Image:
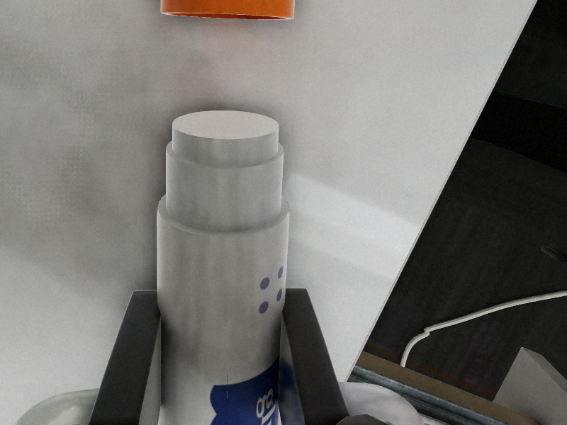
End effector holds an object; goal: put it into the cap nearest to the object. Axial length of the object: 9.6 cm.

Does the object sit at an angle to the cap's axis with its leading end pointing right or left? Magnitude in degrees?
0 degrees
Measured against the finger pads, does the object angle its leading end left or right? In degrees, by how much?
0 degrees
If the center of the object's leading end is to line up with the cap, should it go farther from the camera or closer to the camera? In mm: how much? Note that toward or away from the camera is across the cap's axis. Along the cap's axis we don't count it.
Unclear from this view: probably between 11 mm closer and 13 mm farther. A closer look or another angle would help.
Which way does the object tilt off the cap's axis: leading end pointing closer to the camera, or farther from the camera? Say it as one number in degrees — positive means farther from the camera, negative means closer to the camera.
-4
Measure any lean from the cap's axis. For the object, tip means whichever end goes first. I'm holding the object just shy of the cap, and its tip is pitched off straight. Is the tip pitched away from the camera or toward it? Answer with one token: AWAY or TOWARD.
TOWARD
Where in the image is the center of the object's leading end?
(225, 123)
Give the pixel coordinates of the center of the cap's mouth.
(227, 16)
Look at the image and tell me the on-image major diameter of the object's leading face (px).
107
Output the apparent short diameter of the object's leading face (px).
29
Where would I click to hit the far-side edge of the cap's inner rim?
(227, 18)
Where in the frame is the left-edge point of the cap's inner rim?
(168, 14)
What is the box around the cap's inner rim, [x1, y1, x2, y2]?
[168, 12, 286, 19]
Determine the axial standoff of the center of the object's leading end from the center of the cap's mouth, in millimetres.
21
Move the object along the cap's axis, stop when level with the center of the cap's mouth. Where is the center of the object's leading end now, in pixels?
(229, 15)
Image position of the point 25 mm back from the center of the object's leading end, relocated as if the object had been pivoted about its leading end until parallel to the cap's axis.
(222, 243)
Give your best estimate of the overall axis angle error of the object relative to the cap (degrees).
4
